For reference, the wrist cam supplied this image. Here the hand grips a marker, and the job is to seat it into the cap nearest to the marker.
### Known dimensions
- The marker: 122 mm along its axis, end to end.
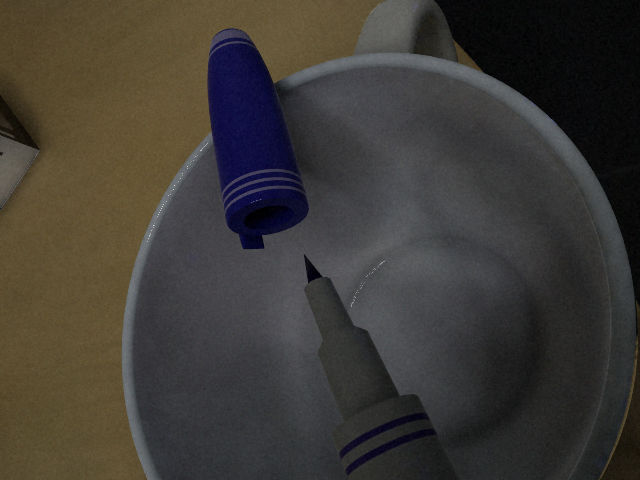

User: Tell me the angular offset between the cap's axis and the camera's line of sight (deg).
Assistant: 65
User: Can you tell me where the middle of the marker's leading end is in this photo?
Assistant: [303, 253]
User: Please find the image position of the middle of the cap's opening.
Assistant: [268, 217]
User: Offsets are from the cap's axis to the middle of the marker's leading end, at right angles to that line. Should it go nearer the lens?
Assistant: No
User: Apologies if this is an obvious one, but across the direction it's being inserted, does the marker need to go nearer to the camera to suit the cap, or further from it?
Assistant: further
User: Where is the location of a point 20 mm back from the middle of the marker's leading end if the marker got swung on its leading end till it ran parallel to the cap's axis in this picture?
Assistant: [326, 350]
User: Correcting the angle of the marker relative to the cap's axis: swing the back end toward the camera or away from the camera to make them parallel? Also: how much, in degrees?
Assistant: 12° away
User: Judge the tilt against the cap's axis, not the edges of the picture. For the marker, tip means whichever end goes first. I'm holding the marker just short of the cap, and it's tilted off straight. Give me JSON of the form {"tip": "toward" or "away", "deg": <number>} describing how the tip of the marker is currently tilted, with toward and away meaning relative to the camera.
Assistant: {"tip": "away", "deg": 12}
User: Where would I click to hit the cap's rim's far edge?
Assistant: [271, 228]
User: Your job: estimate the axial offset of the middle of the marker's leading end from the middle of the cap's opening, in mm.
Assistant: 11.3
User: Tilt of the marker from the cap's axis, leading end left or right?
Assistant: left
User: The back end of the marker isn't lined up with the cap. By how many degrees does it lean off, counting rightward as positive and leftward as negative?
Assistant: +8°
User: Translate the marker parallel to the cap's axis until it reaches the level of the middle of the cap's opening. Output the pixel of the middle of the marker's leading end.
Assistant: [291, 204]
